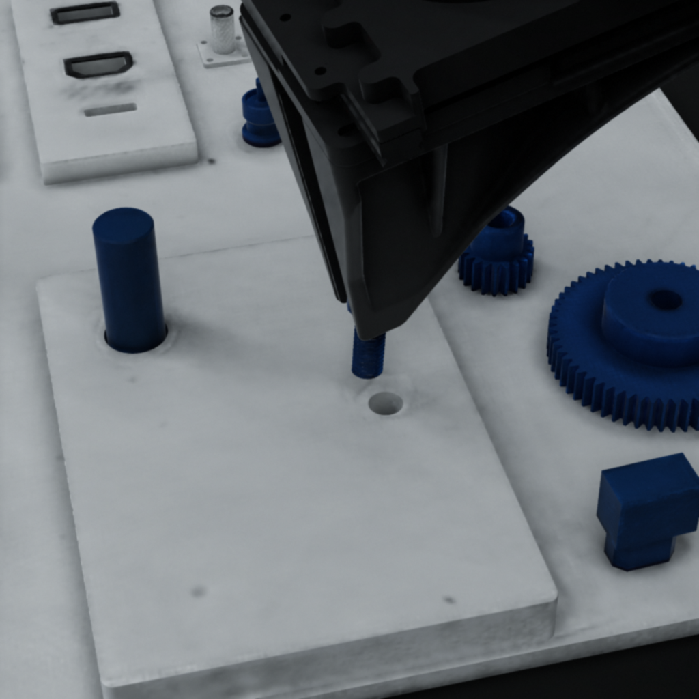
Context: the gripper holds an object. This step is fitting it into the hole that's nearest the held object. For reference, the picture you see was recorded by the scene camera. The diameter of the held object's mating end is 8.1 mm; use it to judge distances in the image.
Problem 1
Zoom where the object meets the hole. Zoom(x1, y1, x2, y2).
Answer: zoom(310, 300, 420, 410)
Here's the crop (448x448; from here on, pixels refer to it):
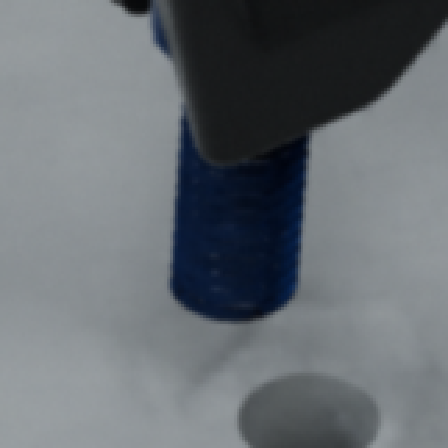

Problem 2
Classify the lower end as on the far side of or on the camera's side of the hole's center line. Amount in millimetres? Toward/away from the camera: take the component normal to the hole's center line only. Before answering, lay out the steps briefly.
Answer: Lower end at [233, 284], hole at [309, 418]
Gap along the axis ≈ 6.8 mm
Pushed straight in, it lands at [233, 363]
Its miss has a component of 55.4 px away from the camera
Scale that way ≈ 10.44 px/mm
Offset = 55.4 / 10.44 = 5.3 mm
Final answer: Far side, 5.3 mm

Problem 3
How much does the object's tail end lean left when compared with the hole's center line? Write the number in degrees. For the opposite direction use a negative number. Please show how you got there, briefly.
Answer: Lower end at [233, 284]
10 mm back along its center line: [242, 161]
If it were straight, that would be at [232, 165]
The difference has a component of 10.3 px right
At about 15.96 px/mm, that's 10.3 / 15.96 = 0.6 mm
Its tail end leans asin(0.6 / 10) = 3° that way, so its lower end points left
Final answer: -3

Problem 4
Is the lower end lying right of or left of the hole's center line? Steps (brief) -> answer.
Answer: Lower end at [233, 284], hole at [309, 418]
Gap along the axis ≈ 6.8 mm
Pushed straight in, it lands at [233, 363]
Its miss has a component of 75.3 px left
Scale that way ≈ 15.65 px/mm
Offset = 75.3 / 15.65 = 4.8 mm
Final answer: Left

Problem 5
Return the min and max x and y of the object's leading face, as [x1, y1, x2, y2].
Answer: [169, 244, 297, 324]

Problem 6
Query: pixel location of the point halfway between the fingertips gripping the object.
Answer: [250, 37]

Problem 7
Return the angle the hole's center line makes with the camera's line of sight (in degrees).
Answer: 48°

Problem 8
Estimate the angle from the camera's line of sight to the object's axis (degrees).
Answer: 51°

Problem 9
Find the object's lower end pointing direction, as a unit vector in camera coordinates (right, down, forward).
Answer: [-0.05, 0.78, 0.62]
